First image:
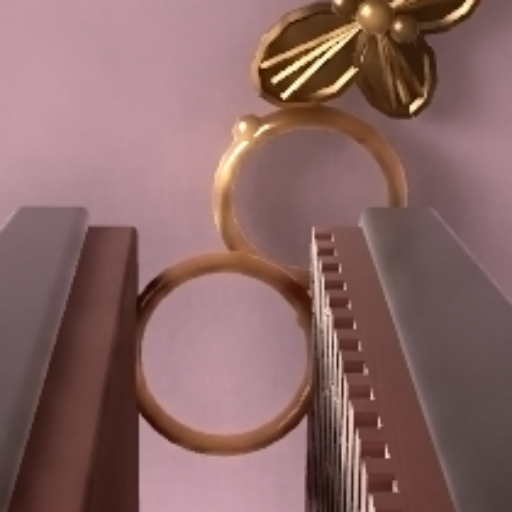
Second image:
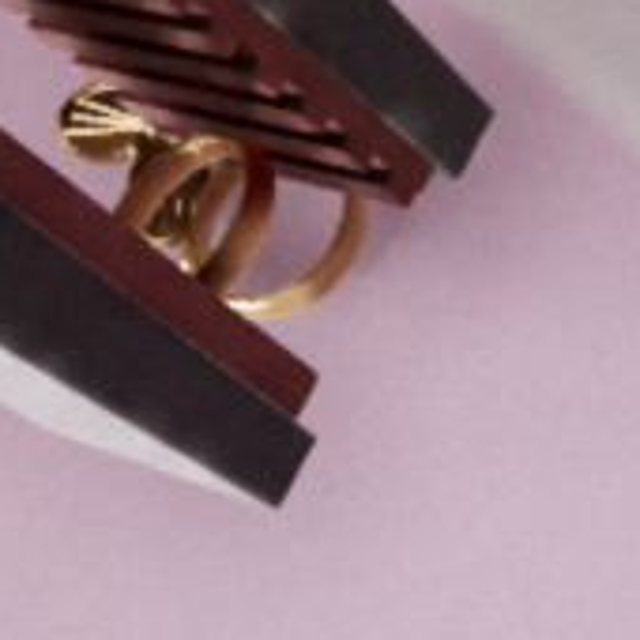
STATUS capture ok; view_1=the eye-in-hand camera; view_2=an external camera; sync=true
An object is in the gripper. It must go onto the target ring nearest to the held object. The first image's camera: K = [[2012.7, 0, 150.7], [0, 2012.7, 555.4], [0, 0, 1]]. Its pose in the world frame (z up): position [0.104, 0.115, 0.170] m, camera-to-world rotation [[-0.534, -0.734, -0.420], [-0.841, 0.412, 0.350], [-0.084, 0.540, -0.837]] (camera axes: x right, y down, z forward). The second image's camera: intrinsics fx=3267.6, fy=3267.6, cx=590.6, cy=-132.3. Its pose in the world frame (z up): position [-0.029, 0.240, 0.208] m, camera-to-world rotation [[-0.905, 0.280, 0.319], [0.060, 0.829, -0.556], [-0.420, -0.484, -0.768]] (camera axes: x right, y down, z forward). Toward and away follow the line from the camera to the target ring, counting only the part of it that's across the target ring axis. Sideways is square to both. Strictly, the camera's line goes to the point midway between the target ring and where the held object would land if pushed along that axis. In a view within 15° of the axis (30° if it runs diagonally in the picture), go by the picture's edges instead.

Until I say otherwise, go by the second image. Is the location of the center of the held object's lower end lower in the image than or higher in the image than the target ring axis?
Lower
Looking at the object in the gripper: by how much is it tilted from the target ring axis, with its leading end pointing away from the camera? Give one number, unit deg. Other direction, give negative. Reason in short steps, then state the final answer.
If it were straight, the object would be seen about 40° from end-on
It's seen about 56° from end-on
Its tail end leans 56 - 40 = 16° further from the camera, so its leading end points nearer to the camera
=> -16
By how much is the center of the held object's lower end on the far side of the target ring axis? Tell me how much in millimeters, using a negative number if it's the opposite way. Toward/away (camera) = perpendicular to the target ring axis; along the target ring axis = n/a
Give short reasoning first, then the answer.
The second image: leading end at (201, 231), target ring at (262, 220)
The first image: leading end at (229, 348), target ring at (304, 203)
Let g be the gap along the axis, d the offset away from the second image's camera, and s the offset downward in the second image
s ≈ 2.8 mm
In the second image it looks 2.4 mm out along the axis: 0.64 g + 0.77 d - 0.01 s = 2.4
In the first image it looks 9.0 mm out along the axis: 0.39 g - 0.9 d - 0.22 s = 9.0
Solving: g = 10.9 mm, d = -5.9 mm
=> -5.9
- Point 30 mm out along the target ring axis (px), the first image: (292, 429)
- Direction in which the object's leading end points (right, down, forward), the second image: [0.59, 0.57, 0.57]
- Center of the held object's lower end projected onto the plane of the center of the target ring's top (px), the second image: (292, 302)
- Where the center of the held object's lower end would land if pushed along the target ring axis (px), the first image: (237, 273)
